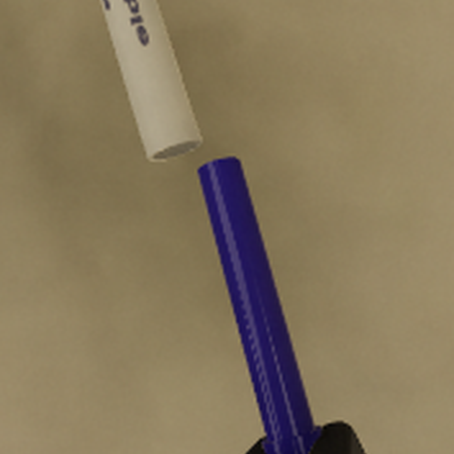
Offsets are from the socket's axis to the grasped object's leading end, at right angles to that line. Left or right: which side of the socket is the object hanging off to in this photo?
right

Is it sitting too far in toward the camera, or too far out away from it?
Too far in toward the camera

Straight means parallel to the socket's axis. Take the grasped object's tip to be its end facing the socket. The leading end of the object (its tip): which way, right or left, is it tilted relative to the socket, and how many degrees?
Right, 3°

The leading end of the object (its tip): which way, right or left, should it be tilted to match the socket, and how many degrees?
Left, 3°

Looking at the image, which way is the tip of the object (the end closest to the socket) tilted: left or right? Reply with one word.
right

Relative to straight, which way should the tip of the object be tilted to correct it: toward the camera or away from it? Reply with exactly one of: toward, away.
toward
